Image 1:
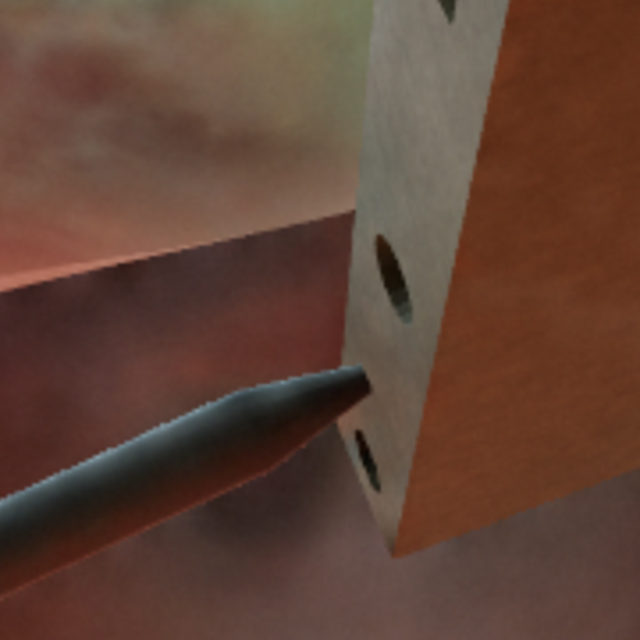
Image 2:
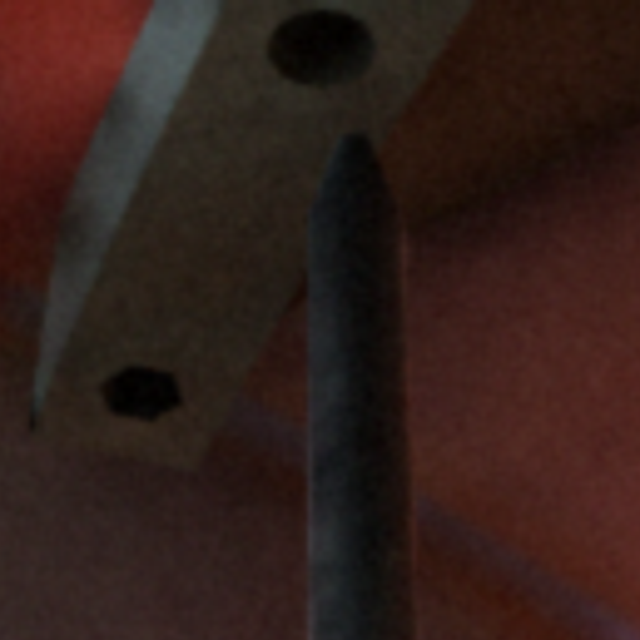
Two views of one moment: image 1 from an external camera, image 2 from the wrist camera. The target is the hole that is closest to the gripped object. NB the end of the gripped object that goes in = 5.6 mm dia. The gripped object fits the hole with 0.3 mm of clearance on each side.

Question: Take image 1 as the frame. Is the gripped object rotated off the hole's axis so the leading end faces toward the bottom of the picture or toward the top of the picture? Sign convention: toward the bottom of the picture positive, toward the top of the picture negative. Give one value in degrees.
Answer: -5.4
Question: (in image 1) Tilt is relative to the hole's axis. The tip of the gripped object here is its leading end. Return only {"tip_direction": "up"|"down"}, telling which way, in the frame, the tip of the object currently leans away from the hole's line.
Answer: {"tip_direction": "up"}
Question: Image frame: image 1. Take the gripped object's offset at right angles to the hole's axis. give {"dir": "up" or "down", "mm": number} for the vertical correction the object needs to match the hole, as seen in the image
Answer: {"dir": "up", "mm": 5.4}
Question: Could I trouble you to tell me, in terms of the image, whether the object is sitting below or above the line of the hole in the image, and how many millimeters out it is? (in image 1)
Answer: Below, 5.4 mm
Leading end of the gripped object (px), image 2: (354, 143)
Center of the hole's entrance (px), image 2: (321, 49)
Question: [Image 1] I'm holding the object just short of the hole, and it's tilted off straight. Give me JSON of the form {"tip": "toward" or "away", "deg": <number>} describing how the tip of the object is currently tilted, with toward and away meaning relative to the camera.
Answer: {"tip": "toward", "deg": 5.5}
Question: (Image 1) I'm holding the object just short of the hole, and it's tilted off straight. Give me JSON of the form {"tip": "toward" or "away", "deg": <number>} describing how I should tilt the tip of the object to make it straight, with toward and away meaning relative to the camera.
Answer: {"tip": "away", "deg": 5.5}
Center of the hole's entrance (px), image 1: (393, 280)
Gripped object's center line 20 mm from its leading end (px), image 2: (353, 355)
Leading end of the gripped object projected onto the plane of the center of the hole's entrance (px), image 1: (411, 362)
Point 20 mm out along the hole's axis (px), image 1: (93, 381)
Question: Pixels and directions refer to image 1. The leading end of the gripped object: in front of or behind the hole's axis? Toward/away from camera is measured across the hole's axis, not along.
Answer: Behind
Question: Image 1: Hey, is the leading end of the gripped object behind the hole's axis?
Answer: Yes
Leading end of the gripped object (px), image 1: (366, 378)
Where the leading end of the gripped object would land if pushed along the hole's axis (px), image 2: (354, 118)
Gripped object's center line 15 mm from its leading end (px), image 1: (154, 475)
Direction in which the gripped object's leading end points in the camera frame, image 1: [0.91, -0.40, 0.14]
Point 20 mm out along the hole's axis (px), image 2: (316, 217)
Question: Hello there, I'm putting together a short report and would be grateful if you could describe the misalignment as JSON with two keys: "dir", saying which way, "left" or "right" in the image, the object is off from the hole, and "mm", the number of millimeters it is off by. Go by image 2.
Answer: {"dir": "right", "mm": 2.0}
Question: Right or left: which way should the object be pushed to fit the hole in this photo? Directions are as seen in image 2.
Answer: It should be pushed to the left.
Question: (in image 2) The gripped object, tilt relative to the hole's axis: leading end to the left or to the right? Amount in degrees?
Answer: 0.1 deg left
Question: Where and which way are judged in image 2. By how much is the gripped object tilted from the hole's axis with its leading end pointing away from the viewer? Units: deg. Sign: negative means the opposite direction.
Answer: -7.6
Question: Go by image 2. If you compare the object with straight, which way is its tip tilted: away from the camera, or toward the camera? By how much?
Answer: Toward the camera, 7.6 degrees
